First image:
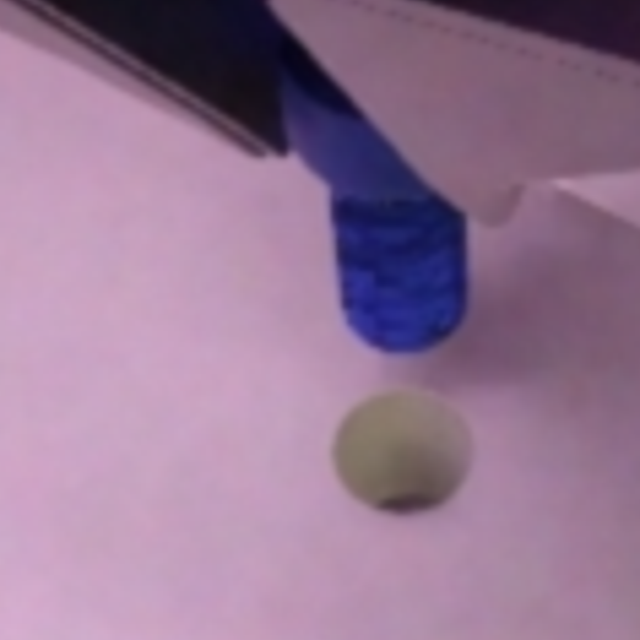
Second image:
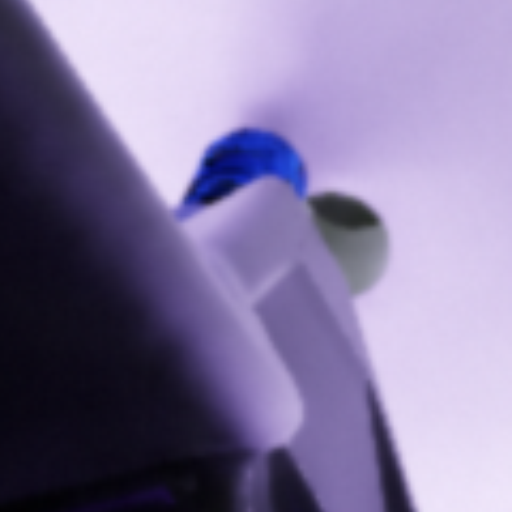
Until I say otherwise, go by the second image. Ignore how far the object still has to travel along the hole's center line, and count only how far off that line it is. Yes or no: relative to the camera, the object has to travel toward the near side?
No
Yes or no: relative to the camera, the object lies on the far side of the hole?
No
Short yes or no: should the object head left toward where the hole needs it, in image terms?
No
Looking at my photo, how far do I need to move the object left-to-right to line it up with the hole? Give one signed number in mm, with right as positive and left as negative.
+8 mm
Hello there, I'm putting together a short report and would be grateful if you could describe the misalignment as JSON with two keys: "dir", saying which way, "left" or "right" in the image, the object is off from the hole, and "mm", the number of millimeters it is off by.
{"dir": "left", "mm": 8}
